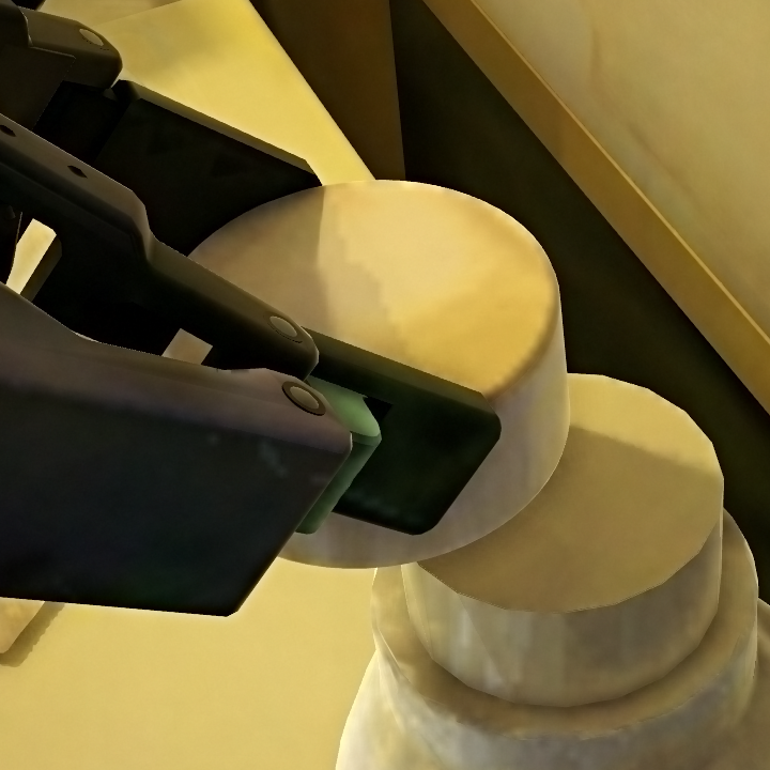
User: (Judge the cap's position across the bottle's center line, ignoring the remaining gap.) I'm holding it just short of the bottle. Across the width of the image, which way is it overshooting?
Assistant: To the left.

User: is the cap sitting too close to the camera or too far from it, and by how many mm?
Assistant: too close to the camera, 1 mm
